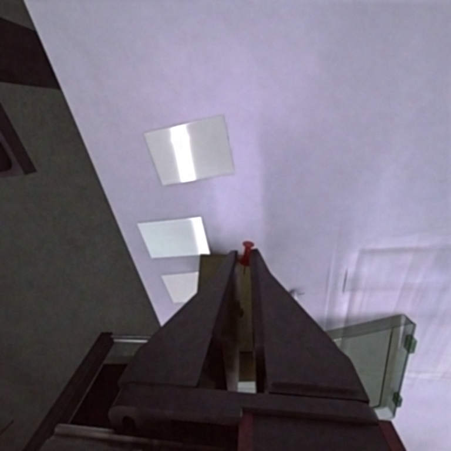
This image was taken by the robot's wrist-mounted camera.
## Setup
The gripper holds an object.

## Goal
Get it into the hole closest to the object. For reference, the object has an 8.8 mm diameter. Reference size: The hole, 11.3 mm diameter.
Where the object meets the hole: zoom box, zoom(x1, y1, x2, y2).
zoom(190, 220, 300, 330)
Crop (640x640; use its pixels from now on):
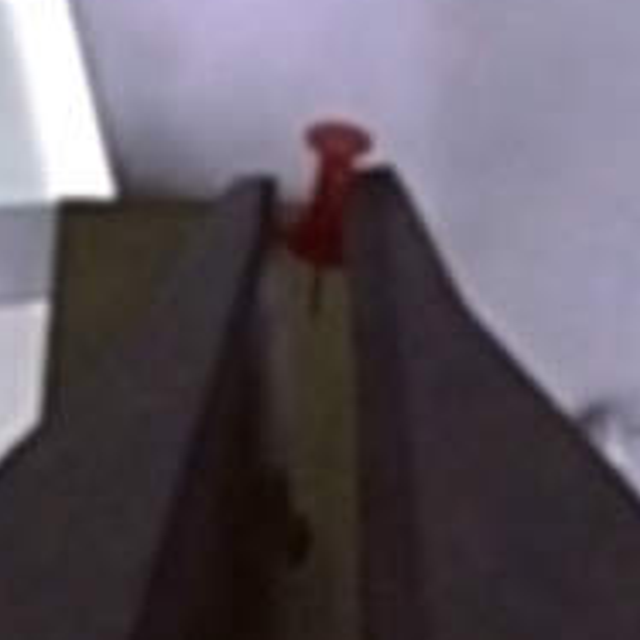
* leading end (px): (313, 321)
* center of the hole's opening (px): (264, 532)
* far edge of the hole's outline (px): (270, 493)
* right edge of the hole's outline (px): (313, 541)
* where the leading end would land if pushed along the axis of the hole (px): (283, 524)
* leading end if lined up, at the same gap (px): (292, 328)
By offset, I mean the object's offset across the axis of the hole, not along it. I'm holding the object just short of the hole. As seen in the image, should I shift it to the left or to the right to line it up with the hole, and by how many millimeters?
To the left, 2.0 mm
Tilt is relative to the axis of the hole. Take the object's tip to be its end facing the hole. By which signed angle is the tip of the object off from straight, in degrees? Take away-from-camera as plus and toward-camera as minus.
-5°
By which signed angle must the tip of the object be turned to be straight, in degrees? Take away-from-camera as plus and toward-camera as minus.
+5°
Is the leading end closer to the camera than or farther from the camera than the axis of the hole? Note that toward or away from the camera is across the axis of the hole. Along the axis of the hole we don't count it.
farther
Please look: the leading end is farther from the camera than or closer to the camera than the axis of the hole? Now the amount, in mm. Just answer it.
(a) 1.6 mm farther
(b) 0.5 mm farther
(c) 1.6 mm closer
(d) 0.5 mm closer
a
